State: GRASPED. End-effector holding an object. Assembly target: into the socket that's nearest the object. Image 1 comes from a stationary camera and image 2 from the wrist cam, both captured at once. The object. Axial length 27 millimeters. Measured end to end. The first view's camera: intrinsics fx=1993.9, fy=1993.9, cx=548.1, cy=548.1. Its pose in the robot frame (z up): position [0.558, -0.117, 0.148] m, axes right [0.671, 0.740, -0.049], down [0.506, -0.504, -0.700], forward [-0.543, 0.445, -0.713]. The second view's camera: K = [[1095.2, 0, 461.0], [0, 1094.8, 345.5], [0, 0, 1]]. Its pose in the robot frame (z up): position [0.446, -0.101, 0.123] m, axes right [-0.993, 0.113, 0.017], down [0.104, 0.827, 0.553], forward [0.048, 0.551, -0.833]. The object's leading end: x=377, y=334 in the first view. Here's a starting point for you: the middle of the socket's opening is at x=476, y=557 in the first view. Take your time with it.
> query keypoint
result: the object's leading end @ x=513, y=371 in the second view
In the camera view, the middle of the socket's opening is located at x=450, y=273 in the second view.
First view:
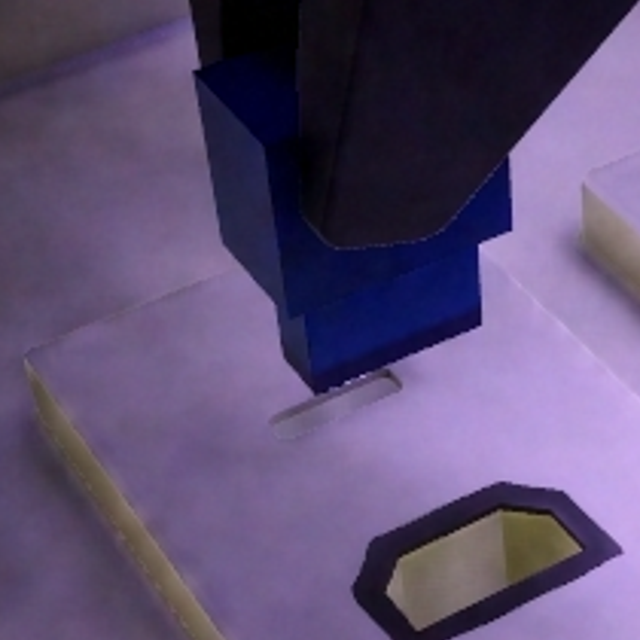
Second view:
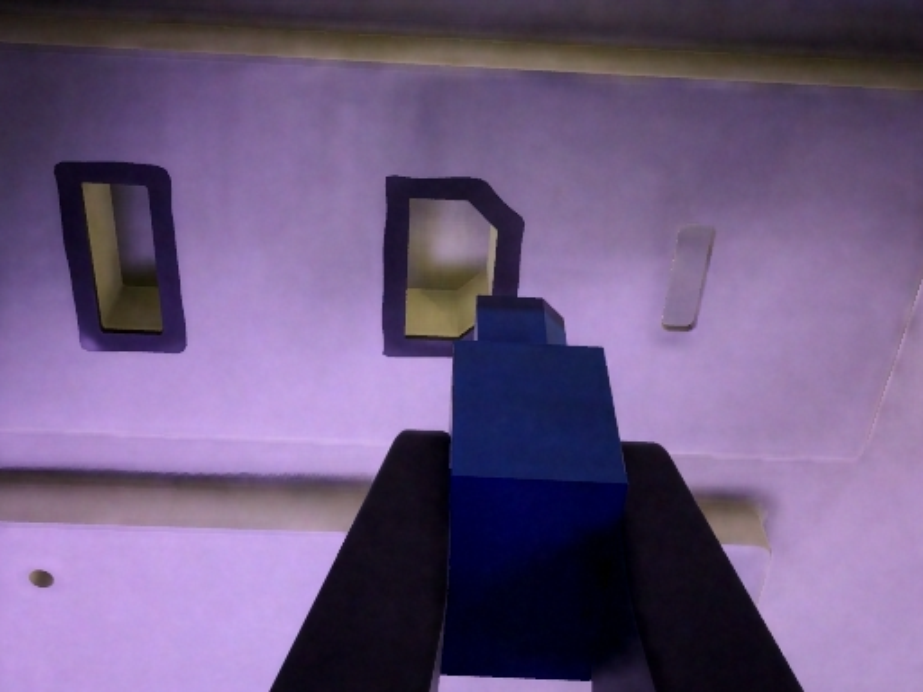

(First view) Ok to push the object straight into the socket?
Not yet. Shift the object 6.3 mm to the right and 3.0 mm nearer to the camera. Then push it straight in.
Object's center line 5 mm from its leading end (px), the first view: x=373, y=288
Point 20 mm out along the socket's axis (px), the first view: x=458, y=397
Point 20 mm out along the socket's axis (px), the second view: x=452, y=373
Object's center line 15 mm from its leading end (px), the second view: x=520, y=479
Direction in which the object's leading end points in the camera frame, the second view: [0.01, -0.57, 0.82]
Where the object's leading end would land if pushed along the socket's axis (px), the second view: x=500, y=241
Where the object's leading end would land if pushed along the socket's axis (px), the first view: x=407, y=543
